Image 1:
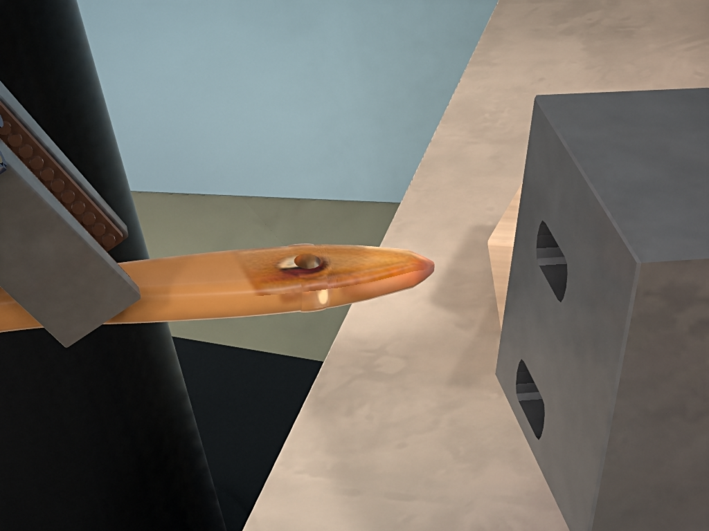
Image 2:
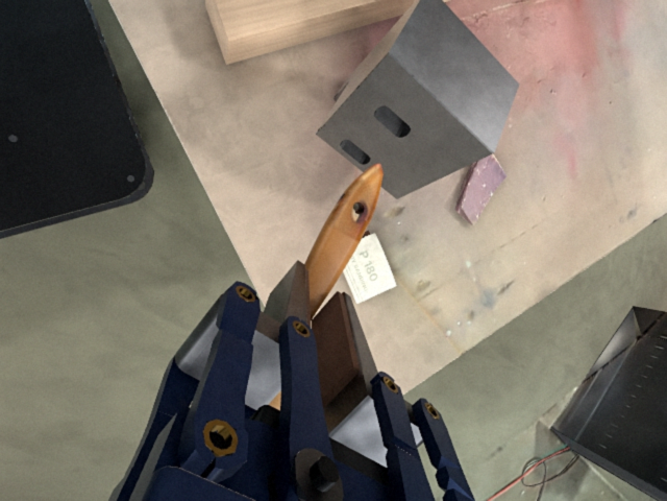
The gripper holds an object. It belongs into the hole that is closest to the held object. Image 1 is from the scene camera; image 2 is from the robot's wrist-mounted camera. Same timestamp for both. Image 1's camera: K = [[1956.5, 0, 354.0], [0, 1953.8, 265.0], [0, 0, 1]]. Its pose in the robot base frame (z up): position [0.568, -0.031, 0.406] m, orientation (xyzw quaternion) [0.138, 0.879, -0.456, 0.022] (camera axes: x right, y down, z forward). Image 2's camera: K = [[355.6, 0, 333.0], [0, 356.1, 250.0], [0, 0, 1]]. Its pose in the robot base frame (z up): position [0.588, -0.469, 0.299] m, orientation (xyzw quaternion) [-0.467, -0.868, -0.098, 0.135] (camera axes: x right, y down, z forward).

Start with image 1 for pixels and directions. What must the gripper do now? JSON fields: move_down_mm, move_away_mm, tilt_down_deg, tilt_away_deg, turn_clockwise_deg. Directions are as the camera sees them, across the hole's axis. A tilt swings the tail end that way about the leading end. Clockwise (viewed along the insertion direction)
{"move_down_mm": 0.5, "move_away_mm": 5.1, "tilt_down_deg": -1, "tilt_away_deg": -1, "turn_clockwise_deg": 0}
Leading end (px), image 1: (433, 266)
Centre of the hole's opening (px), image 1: (551, 261)
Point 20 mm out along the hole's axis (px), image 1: (475, 265)
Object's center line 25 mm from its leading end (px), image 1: (334, 275)
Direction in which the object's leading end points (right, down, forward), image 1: [0.97, -0.08, 0.21]
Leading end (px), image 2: (379, 164)
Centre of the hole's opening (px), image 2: (392, 122)
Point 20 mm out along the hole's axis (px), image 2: (379, 146)
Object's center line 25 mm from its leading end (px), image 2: (359, 200)
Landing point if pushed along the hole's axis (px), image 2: (400, 124)
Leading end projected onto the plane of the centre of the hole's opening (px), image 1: (557, 258)
